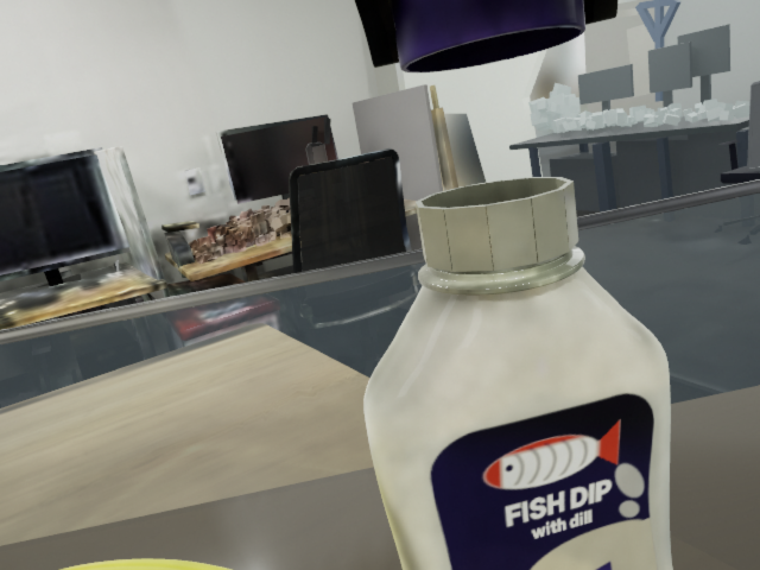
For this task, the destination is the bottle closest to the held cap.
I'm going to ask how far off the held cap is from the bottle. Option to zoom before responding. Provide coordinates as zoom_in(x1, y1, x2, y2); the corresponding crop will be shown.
zoom_in(390, 0, 700, 310)
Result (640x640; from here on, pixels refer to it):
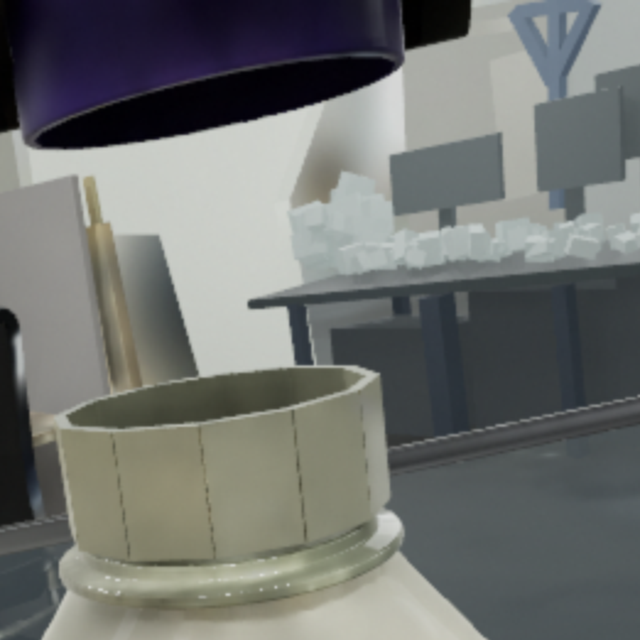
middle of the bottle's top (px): (210, 395)
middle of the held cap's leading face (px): (212, 107)
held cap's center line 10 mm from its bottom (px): (198, 9)
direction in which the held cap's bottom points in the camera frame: [0.17, 0.97, 0.18]
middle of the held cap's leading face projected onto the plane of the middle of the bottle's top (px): (244, 390)

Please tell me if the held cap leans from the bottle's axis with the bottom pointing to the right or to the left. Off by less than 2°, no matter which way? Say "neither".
neither

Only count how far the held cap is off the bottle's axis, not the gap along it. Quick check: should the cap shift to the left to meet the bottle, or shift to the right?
It should shift to the left.

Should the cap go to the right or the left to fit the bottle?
It should go to the left.

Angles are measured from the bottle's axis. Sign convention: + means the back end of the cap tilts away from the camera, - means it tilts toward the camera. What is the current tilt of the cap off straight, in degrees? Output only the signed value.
+5

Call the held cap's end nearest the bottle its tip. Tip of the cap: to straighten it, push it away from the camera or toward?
Away
